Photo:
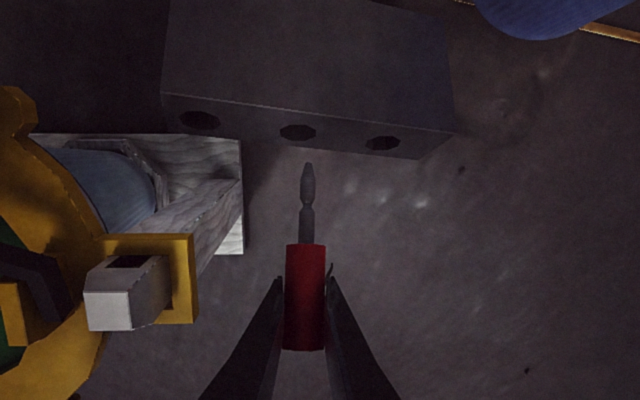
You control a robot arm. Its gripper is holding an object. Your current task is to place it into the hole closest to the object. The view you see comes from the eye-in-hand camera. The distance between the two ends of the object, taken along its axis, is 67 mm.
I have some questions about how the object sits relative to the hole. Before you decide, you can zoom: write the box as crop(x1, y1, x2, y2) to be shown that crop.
crop(170, 50, 480, 360)
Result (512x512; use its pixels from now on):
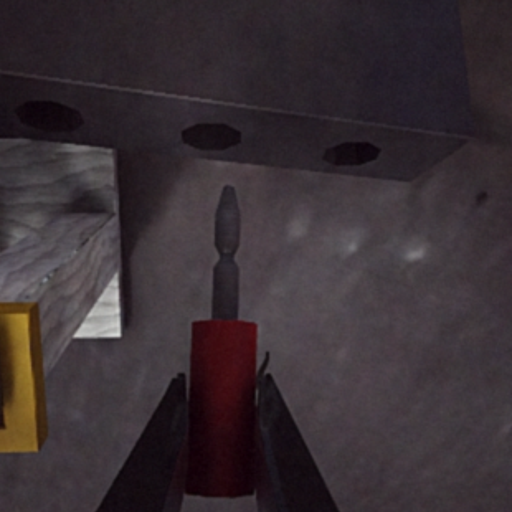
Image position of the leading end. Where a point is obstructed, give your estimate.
[228, 186]
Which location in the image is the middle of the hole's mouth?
[211, 137]
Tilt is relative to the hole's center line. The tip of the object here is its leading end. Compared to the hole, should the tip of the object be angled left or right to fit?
Left.
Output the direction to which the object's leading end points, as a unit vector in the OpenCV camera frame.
[0.02, -0.97, 0.26]
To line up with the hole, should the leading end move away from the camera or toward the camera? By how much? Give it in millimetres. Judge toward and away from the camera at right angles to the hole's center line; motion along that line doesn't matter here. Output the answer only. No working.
10.4 mm away
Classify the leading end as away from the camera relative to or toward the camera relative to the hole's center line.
Toward
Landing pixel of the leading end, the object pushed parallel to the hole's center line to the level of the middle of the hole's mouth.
[228, 118]
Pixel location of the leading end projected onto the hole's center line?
[211, 201]
